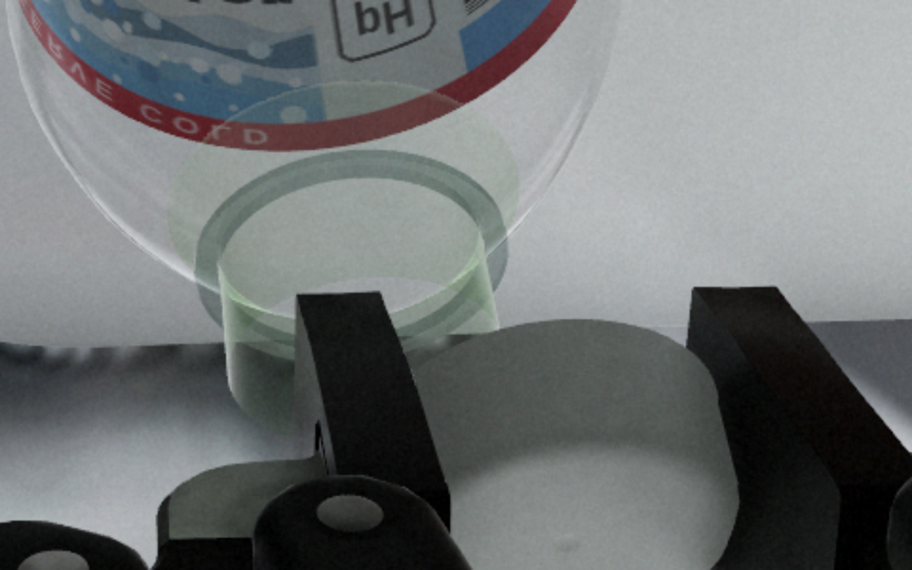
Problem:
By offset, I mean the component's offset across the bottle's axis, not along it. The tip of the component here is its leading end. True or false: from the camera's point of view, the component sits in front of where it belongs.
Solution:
True

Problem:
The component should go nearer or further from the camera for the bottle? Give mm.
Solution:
Further, 3 mm.

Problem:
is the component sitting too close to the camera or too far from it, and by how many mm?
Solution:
too close to the camera, 3 mm

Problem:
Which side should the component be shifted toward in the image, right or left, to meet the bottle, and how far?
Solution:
Left, 14 mm

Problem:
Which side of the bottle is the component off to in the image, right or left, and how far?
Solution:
Right, 14 mm
